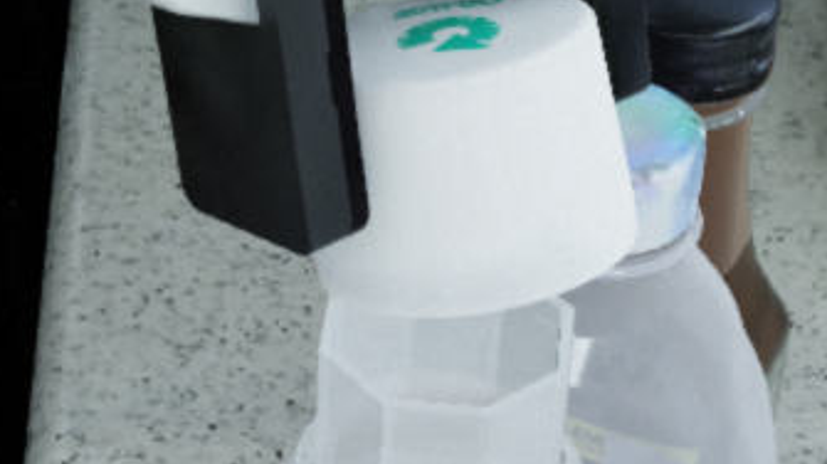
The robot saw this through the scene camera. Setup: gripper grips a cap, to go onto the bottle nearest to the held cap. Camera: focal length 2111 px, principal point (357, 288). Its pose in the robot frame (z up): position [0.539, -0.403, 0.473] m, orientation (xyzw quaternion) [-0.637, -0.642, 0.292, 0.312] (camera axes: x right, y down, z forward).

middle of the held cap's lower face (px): (476, 249)
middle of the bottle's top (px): (448, 328)
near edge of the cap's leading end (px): (462, 320)
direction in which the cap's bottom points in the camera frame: [0.18, 0.90, 0.40]
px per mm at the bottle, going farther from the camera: 6.2

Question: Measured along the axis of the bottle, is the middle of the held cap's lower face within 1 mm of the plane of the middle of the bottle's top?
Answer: no
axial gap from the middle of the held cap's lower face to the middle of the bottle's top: 10.4 mm
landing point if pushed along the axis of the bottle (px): (470, 327)

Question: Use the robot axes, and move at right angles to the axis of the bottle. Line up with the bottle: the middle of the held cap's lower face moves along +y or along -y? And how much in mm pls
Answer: 2.3 mm -y

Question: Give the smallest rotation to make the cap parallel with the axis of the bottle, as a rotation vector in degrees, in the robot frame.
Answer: [-12, 15, 0]

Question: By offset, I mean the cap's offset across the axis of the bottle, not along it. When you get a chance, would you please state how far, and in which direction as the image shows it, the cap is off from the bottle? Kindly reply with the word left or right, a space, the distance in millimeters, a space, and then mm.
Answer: right 2.3 mm

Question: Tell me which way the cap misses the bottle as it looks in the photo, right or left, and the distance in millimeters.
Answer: Right, 2.3 millimeters

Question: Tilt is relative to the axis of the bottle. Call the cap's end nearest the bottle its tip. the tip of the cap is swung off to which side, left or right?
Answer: right

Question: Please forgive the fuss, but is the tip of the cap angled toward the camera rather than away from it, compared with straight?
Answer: Yes

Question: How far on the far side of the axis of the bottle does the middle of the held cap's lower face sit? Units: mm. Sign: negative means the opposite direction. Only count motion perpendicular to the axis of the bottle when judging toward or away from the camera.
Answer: 0.5

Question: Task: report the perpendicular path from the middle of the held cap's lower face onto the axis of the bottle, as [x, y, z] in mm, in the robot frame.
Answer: [0.3, -2.3, 0.0]

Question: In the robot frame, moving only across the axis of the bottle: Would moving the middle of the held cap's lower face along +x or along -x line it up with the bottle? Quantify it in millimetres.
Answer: 0.3 mm +x
